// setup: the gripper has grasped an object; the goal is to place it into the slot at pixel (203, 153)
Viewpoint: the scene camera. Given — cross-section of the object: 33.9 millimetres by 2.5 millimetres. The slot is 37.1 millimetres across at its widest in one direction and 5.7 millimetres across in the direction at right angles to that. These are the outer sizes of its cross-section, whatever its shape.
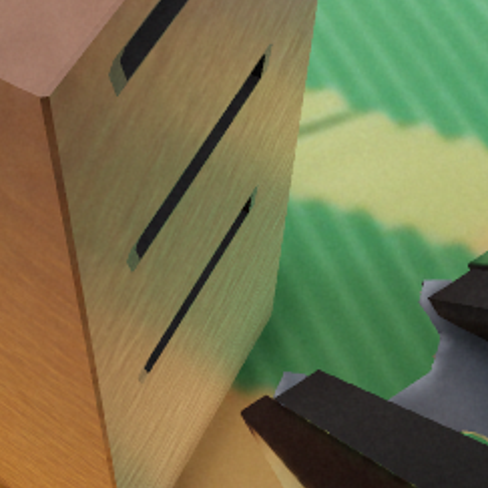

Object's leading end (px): [354, 326]
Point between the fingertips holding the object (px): [417, 399]
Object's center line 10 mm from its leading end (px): [398, 388]
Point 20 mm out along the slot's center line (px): [336, 215]
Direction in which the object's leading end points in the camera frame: [-0.52, -0.78, 0.34]
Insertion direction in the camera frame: [-0.84, -0.40, 0.36]
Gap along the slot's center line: 27.2 mm
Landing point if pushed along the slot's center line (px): [185, 240]
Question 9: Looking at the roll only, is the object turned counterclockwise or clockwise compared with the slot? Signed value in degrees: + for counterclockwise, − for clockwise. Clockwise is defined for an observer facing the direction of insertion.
10
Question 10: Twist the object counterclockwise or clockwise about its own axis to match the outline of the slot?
Clockwise
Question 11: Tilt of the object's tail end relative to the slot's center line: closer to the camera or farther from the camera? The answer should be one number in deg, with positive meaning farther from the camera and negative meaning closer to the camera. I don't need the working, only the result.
0
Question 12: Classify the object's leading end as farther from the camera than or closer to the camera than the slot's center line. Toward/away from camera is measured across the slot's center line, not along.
Farther
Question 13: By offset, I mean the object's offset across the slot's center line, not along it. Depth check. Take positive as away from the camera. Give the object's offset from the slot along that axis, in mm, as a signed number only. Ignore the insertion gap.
+12.2
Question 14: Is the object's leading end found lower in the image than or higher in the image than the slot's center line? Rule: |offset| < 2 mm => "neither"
Lower
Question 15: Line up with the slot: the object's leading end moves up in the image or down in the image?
Up
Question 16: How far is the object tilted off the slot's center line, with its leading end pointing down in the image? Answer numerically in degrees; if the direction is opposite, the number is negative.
-29
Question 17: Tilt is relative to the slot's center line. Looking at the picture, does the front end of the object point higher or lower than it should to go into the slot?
higher
